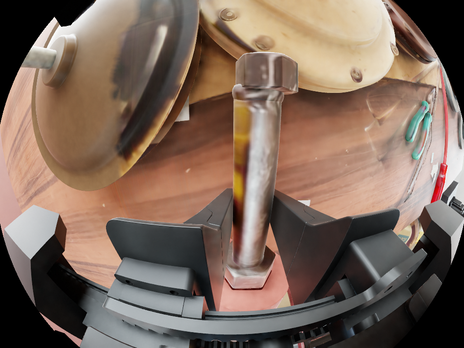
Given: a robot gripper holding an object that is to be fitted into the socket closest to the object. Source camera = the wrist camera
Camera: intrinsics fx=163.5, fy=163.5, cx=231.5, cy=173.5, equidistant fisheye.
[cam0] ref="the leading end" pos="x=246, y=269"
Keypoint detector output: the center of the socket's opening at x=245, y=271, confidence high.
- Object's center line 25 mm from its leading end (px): x=248, y=250
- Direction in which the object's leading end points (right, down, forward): [0.00, 0.93, 0.37]
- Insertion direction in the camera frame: [-0.07, 0.95, 0.31]
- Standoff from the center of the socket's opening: 2 mm
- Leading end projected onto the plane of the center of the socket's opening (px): x=245, y=271
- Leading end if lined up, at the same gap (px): x=246, y=269
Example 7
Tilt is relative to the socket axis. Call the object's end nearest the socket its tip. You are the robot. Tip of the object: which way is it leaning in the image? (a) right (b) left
a
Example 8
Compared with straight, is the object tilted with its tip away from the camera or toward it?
It's tilted with its tip away from the camera.
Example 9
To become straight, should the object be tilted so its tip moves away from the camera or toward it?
It should be tilted so its tip moves toward the camera.
